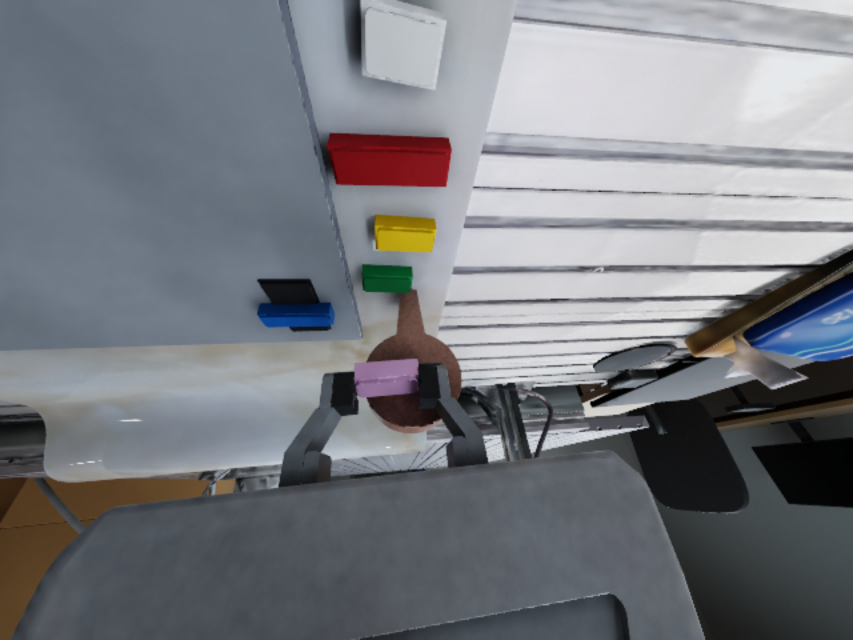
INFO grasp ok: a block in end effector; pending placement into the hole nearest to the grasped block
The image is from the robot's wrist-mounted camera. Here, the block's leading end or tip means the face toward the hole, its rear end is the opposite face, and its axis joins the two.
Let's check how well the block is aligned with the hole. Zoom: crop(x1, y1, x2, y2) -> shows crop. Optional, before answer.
crop(310, 310, 480, 480)
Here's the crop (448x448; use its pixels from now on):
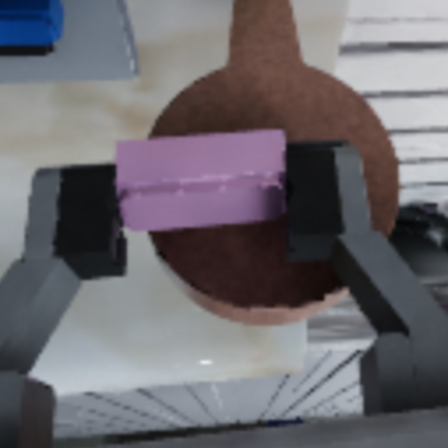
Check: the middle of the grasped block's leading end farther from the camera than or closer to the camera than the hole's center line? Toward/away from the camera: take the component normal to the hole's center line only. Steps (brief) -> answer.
Leading end at (206, 203), hole at (271, 171)
Gap along the axis ≈ 11.5 mm
Pushed straight in, it lands at (207, 219)
Its miss has a component of 47.6 px closer to the camera
Scale that way ≈ 4.36 px/mm
Offset = 47.6 / 4.36 = 10.9 mm
So: Closer
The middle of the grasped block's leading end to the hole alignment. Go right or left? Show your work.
Leading end at (206, 203), hole at (271, 171)
Gap along the axis ≈ 11.5 mm
Pushed straight in, it lands at (207, 219)
Its miss has a component of 62.5 px left
Scale that way ≈ 4.5 px/mm
Offset = 62.5 / 4.5 = 13.9 mm
So: Right
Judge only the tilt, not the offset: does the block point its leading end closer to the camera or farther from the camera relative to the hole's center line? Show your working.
If it were straight, the block would be seen about 18° from end-on
It's seen about 30° from end-on
Its rear end leans 30 - 18 = 12° farther from the camera, so its leading end points closer to the camera
So: Closer
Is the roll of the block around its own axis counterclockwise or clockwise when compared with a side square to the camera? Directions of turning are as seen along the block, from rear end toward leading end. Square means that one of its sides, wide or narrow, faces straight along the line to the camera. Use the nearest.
Clockwise
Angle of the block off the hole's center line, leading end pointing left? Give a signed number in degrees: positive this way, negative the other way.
-2
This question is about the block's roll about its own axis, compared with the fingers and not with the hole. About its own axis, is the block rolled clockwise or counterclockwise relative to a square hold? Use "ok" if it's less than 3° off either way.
ok
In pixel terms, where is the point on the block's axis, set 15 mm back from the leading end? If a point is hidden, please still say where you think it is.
(201, 163)
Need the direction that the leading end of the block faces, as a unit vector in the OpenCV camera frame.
[-0.05, 0.69, 0.72]
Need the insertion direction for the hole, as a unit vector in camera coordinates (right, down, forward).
[-0.09, 0.53, 0.85]
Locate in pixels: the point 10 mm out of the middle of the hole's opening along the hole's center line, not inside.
(273, 155)
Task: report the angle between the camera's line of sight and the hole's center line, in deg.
20°
